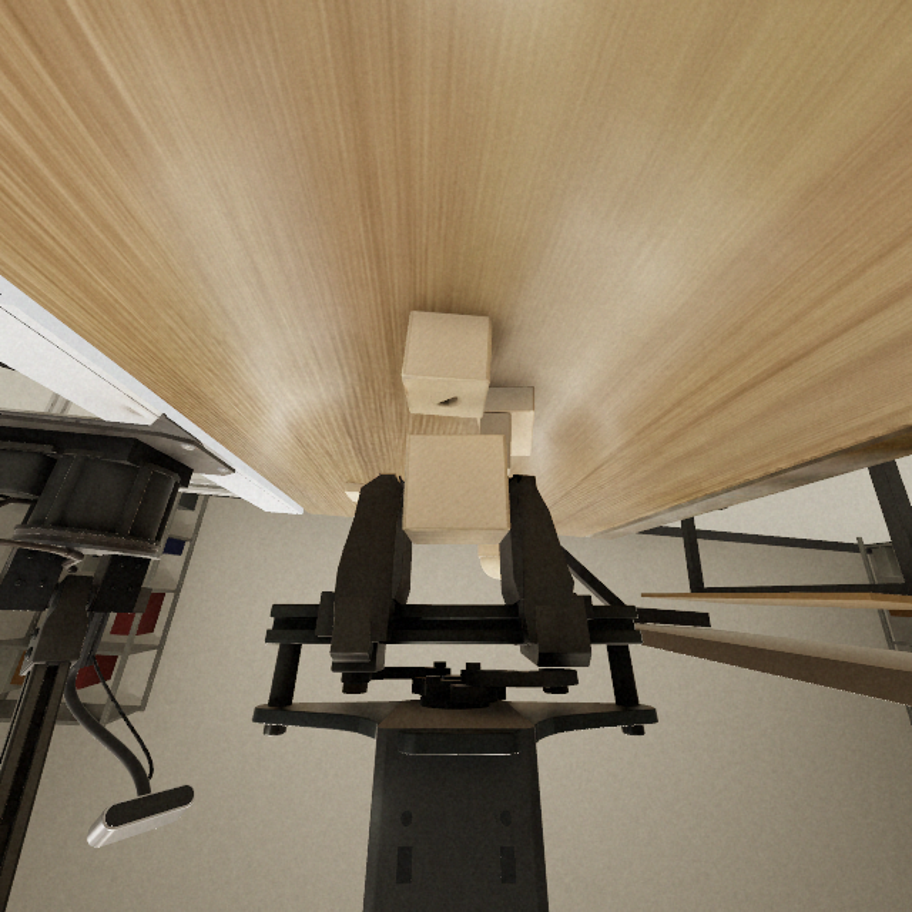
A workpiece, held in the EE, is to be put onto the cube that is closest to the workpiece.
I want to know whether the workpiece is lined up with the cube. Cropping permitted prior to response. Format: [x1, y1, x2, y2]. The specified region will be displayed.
[310, 290, 640, 620]
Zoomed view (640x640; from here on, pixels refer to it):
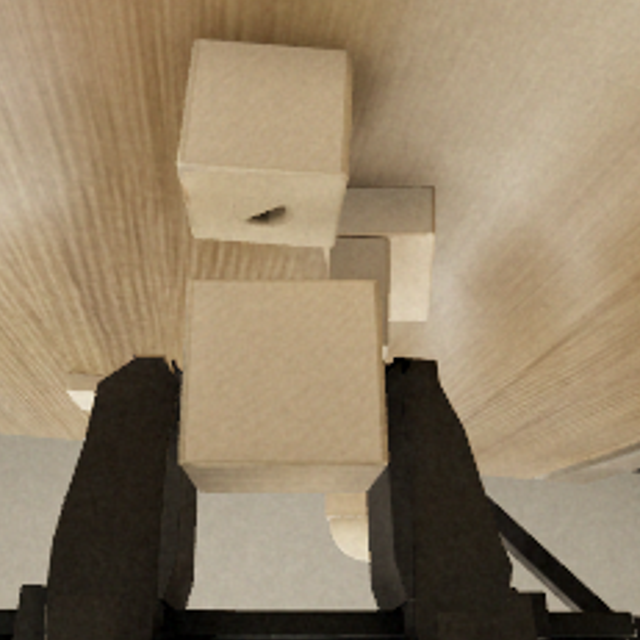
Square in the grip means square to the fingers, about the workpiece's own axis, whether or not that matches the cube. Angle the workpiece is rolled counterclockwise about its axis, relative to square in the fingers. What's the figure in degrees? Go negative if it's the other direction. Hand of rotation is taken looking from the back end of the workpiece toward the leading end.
1
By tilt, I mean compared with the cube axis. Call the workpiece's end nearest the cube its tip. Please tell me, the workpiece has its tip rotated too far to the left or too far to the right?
Too far to the left.
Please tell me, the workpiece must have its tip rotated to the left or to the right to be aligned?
To the right.
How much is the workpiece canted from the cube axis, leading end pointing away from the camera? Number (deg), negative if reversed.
1
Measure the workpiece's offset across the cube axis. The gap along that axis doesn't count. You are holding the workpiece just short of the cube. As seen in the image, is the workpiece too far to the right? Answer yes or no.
Yes
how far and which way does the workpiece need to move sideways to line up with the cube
5.6 mm left
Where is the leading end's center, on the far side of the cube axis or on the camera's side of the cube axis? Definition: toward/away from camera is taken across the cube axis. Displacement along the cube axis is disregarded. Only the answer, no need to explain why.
Camera's side
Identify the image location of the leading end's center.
(284, 312)
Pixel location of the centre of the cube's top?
(262, 212)
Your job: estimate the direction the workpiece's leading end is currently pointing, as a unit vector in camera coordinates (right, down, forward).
[0.00, -0.94, 0.35]
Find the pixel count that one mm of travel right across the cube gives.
5.0
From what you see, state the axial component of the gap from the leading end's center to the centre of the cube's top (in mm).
23.7
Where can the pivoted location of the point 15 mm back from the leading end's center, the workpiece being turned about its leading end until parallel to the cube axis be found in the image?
(278, 394)
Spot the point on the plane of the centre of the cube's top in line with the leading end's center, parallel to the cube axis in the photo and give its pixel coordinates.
(292, 195)
